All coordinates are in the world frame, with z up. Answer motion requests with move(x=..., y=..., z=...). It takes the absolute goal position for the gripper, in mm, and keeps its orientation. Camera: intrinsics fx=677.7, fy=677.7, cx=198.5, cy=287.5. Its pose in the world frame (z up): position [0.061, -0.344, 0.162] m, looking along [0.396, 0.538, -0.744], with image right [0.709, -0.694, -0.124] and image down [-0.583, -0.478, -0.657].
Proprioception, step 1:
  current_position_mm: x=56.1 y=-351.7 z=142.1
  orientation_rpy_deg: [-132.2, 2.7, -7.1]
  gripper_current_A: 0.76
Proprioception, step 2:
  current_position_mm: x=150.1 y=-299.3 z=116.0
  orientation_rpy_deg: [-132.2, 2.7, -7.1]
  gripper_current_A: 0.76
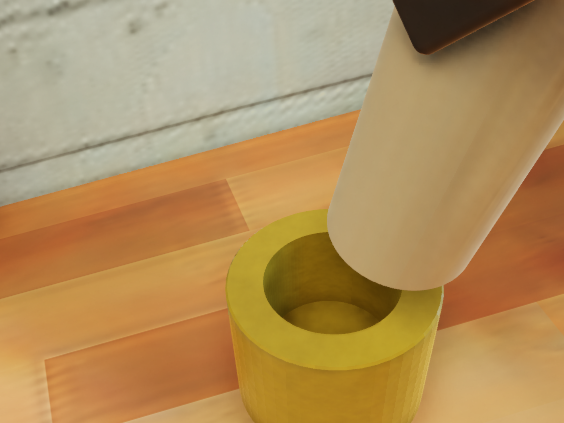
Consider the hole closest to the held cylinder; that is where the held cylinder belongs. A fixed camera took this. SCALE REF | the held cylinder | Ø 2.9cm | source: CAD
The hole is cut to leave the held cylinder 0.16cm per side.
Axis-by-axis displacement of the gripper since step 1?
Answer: x=94.0 y=52.4 z=-26.1

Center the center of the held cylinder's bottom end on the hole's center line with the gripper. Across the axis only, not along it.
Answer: move(x=148.0, y=-284.7, z=116.0)
